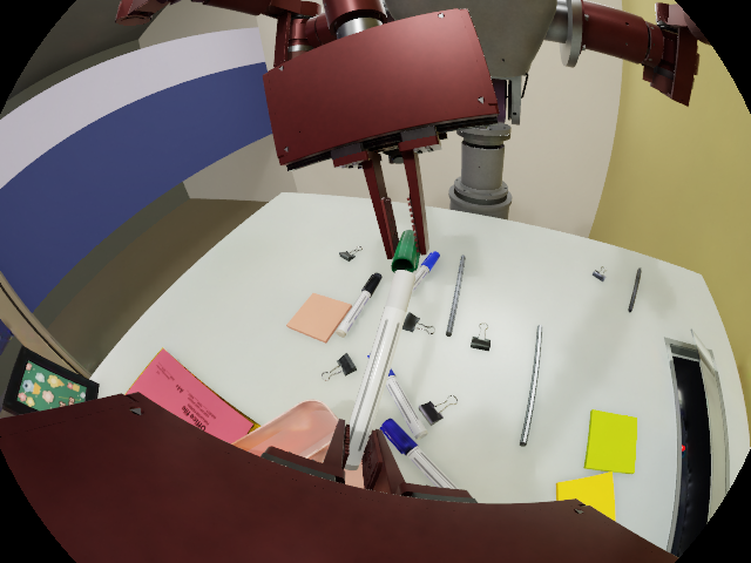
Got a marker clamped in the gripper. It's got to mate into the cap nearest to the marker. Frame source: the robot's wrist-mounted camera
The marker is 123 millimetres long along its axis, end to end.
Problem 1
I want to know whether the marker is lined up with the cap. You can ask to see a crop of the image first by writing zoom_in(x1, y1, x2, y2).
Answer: zoom_in(340, 230, 490, 380)
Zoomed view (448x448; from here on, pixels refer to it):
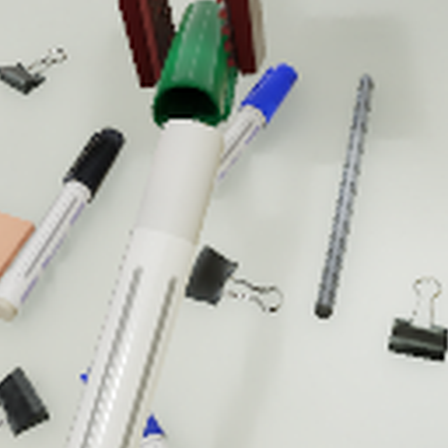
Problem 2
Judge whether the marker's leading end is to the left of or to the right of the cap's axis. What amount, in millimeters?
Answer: Right, 2.8 mm
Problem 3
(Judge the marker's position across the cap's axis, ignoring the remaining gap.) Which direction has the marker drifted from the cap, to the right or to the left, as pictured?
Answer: It has drifted to the right.
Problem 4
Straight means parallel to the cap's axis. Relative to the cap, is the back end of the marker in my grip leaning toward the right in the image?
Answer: No
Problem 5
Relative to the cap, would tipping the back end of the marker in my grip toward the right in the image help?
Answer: Yes
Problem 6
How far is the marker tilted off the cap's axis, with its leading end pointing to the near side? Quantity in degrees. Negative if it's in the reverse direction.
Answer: 34.0
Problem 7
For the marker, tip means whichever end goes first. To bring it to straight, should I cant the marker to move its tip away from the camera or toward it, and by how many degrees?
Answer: Tip away from the camera, 34.0°
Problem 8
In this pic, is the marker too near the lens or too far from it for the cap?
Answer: Too near
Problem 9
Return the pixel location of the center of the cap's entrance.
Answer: x=186, y=112
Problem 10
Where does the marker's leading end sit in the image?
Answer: x=195, y=131
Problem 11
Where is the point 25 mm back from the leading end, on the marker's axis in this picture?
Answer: x=162, y=244
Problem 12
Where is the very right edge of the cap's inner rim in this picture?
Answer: x=217, y=119
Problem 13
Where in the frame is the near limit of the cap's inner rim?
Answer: x=191, y=86
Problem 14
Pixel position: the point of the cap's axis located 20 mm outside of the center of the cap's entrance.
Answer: x=173, y=167
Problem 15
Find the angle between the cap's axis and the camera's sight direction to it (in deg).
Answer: 35.5 degrees
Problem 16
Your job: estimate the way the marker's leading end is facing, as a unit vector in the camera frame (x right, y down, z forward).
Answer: [0.29, -0.92, 0.28]
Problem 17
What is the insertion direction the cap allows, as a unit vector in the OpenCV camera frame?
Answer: [0.21, -0.60, 0.77]
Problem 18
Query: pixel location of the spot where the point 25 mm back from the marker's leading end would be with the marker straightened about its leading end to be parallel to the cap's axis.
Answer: x=178, y=209
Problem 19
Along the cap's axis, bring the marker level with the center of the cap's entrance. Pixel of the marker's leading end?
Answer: x=203, y=93
